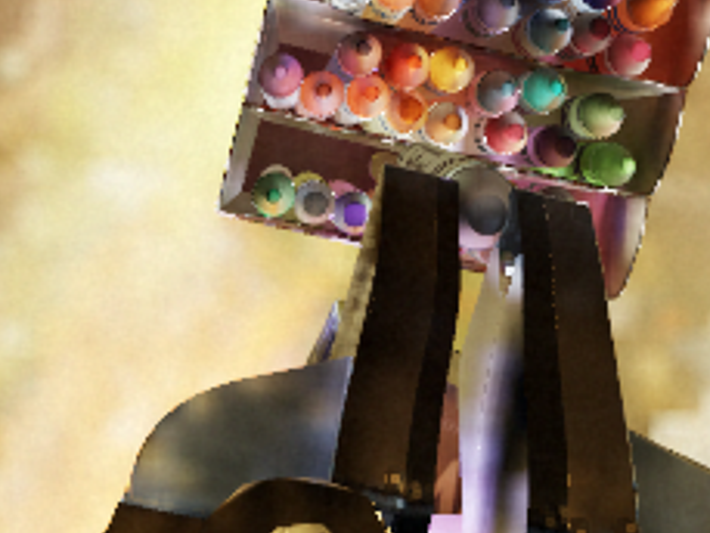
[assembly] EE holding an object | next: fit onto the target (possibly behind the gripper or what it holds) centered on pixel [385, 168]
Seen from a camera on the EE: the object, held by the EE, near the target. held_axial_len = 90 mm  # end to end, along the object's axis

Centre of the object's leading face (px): (420, 166)
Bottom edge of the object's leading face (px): (420, 192)
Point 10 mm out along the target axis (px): (389, 168)
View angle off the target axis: 5°
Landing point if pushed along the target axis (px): (373, 159)
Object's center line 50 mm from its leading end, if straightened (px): (465, 173)
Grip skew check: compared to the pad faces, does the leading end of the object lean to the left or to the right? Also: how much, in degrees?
0°
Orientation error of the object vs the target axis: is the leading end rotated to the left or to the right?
Right
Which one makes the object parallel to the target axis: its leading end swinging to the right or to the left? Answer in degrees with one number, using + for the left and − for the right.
2
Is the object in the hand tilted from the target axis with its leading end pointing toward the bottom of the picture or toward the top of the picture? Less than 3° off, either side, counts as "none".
none
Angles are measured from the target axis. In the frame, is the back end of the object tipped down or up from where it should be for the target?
down
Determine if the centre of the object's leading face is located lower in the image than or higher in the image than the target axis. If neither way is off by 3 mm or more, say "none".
none
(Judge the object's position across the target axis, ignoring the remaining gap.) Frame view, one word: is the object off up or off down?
up
